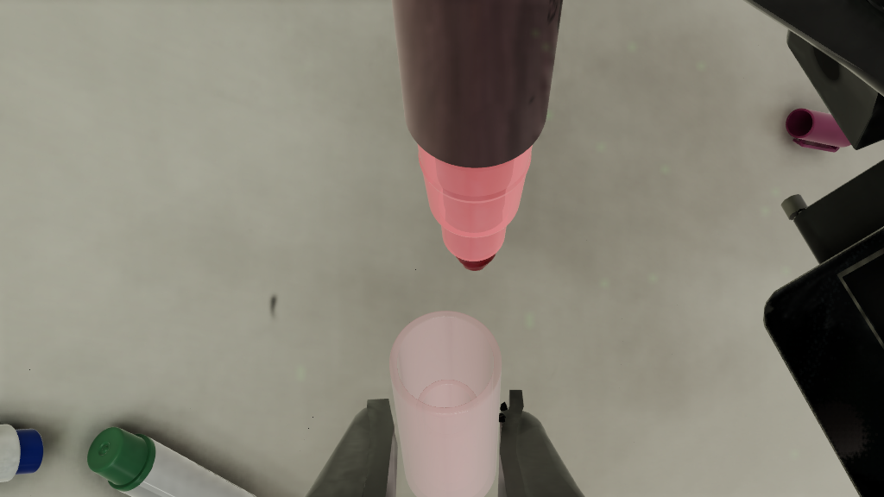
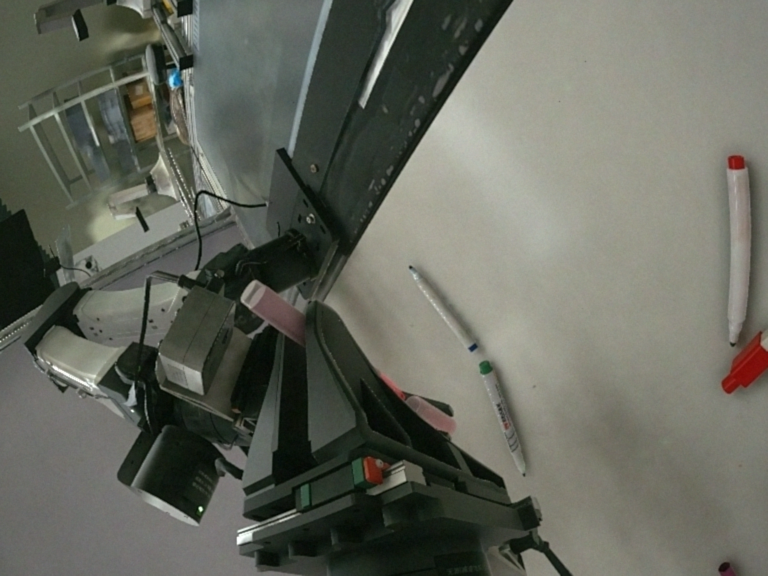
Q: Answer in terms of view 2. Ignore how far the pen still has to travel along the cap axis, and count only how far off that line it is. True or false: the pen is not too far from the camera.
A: True

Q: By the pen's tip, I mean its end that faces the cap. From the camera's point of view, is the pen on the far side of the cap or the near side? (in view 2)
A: The near side

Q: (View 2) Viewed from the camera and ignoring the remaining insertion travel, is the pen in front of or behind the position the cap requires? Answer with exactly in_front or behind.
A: in_front
